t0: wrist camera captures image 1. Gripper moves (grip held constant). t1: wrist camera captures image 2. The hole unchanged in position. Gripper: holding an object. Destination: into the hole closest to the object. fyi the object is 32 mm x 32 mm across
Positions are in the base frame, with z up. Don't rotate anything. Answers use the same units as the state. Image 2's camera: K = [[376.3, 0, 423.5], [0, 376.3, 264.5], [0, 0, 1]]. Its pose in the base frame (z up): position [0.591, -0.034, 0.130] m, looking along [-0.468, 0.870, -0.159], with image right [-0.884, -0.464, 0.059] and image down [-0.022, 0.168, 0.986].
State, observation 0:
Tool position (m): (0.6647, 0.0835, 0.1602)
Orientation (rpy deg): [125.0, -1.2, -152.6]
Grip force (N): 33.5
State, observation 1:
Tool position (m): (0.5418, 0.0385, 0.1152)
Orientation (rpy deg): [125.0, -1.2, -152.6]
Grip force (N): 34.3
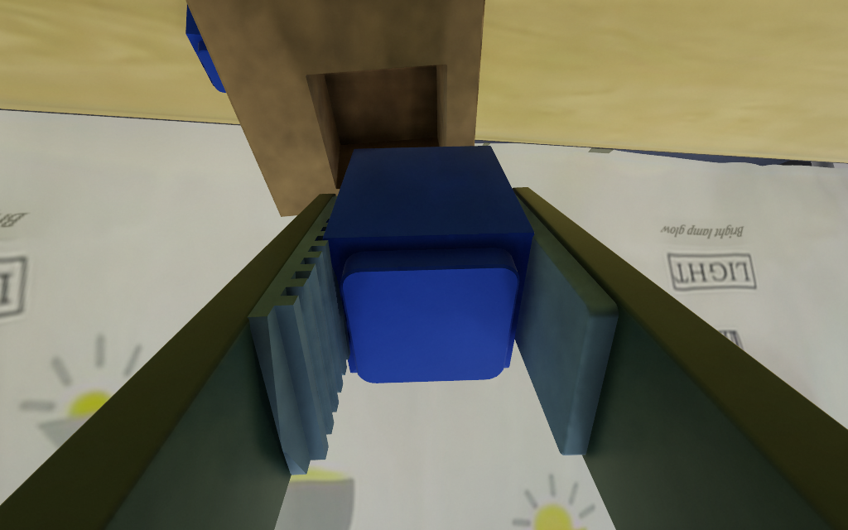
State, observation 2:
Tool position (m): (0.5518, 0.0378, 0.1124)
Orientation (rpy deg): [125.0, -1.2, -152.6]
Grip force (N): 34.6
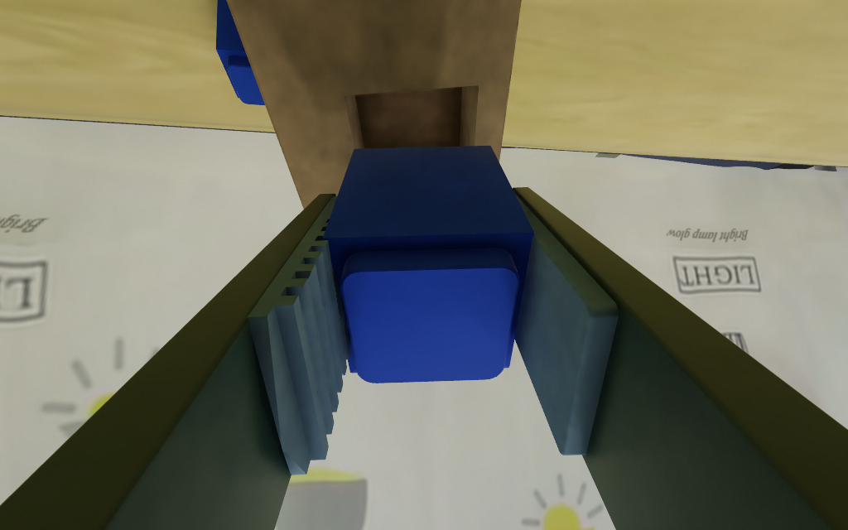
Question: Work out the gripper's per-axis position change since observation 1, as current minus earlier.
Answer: (0.0100, -0.0007, -0.0028)

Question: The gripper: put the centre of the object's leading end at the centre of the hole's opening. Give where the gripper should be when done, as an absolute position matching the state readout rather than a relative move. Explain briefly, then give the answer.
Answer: Now at (0.5518, 0.0378, 0.1124)
Move by (-0.0054, 0.0127, -0.0229)
x: 0.5518 - 0.0054 = 0.5464
y: 0.0378 + 0.0127 = 0.0505
z: 0.1124 - 0.0229 = 0.0895
Final answer: (0.5464, 0.0505, 0.0895)
